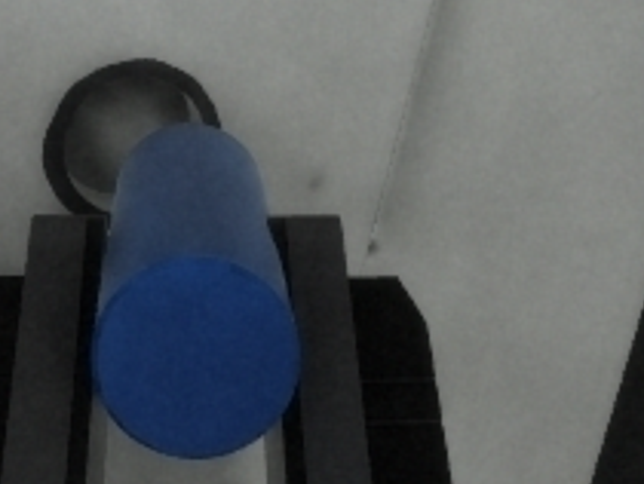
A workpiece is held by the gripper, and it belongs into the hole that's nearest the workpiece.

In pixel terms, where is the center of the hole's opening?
(135, 146)

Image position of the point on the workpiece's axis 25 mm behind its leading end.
(190, 262)

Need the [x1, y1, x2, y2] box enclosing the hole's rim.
[64, 76, 205, 215]

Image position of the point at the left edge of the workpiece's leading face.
(116, 195)

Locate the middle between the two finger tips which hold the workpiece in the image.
(186, 334)

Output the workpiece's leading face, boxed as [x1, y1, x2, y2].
[116, 121, 263, 265]

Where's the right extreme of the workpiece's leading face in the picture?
(263, 192)

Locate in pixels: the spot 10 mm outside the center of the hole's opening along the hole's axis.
(153, 172)

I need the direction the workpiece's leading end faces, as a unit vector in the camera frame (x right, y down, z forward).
[0.00, -0.12, 0.99]

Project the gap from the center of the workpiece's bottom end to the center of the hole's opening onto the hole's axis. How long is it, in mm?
19 mm

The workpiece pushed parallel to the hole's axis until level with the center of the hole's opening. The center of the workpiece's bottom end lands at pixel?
(151, 142)

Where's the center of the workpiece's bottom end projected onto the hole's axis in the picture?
(171, 197)

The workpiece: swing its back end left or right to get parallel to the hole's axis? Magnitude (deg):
13.8 degrees right

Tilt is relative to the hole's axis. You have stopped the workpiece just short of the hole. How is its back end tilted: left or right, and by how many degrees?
Left, 13.8°

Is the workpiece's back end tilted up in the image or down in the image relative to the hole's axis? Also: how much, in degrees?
4.9 degrees up

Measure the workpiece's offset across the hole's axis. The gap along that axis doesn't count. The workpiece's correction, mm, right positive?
-2 mm
